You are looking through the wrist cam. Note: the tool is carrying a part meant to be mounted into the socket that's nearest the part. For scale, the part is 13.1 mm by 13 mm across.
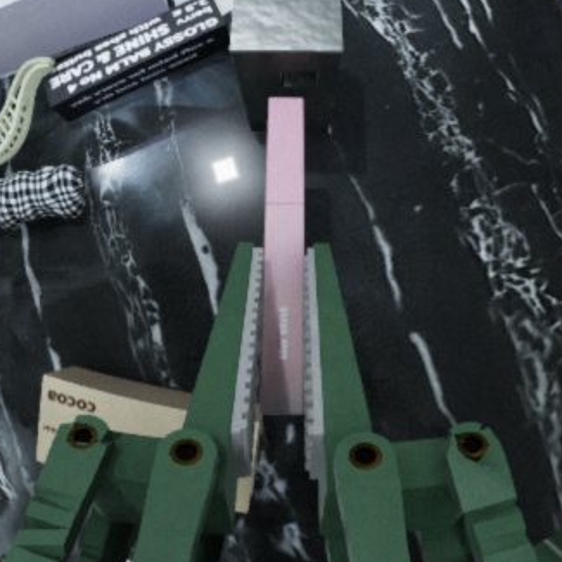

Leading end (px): x=285, y=105
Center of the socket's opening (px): x=299, y=79
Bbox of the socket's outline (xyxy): [280, 71, 318, 87]
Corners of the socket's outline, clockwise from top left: x=280, y=71, x=318, y=71, x=317, y=87, x=281, y=87
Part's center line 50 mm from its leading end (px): x=284, y=230
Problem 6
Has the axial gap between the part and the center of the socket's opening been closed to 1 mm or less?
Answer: No
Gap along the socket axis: 12.5 mm
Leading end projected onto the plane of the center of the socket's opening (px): x=286, y=76
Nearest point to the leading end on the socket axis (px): x=299, y=108
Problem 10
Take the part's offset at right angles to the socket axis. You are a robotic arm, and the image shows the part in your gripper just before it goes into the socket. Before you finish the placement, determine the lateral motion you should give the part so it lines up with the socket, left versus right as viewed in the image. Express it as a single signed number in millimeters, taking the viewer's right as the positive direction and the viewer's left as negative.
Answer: +5.3 mm
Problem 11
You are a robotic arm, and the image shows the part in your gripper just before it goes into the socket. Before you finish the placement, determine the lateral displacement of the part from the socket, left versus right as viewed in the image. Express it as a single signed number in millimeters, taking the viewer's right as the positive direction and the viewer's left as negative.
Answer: -5.3 mm
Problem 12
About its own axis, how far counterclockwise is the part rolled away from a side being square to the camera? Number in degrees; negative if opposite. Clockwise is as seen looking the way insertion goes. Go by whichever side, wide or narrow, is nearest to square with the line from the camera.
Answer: 0
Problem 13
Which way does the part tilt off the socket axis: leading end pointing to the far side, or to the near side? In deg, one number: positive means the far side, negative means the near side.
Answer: 10
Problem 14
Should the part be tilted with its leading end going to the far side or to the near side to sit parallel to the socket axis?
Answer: Near side
